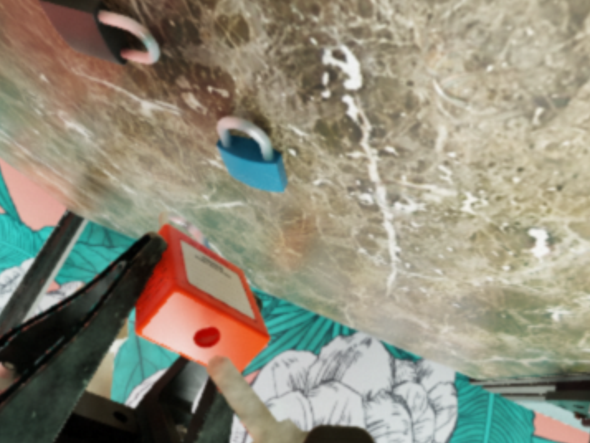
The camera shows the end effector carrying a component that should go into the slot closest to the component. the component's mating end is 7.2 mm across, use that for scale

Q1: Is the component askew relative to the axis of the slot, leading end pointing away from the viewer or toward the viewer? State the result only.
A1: Toward
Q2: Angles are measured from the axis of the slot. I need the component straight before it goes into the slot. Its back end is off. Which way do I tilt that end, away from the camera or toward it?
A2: Toward the camera.
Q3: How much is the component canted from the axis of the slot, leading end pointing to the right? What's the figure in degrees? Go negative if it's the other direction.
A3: -17.7
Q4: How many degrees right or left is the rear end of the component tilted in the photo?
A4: 17.7° right.
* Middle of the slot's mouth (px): (207, 337)
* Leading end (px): (213, 359)
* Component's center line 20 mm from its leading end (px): (248, 407)
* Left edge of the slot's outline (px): (193, 340)
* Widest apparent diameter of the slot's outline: 28 px
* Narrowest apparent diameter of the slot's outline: 21 px
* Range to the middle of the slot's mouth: 14.1 cm
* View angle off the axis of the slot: 38.9 deg
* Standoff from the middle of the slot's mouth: 10 mm
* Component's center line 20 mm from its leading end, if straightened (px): (224, 412)
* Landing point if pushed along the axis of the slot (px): (208, 337)
